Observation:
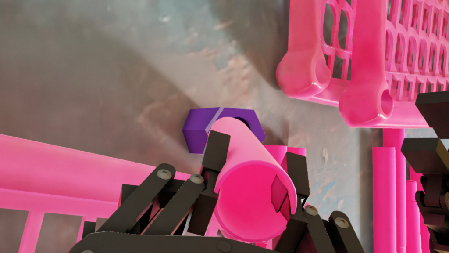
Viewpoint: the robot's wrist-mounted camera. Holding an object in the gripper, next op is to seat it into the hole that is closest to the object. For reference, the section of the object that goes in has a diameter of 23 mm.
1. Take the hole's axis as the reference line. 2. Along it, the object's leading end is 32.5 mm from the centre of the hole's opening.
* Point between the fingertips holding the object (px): (251, 166)
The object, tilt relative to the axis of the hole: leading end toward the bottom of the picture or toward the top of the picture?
Up
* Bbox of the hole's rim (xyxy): [220, 116, 254, 151]
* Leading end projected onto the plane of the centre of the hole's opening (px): (222, 131)
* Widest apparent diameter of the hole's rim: 35 px
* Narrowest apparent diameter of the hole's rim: 34 px
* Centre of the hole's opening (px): (237, 134)
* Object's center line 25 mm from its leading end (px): (229, 139)
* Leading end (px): (227, 134)
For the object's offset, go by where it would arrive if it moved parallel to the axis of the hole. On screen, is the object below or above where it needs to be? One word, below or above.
above
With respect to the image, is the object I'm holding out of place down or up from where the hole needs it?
up
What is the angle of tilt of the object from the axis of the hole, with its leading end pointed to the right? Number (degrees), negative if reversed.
4
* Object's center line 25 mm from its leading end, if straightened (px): (232, 137)
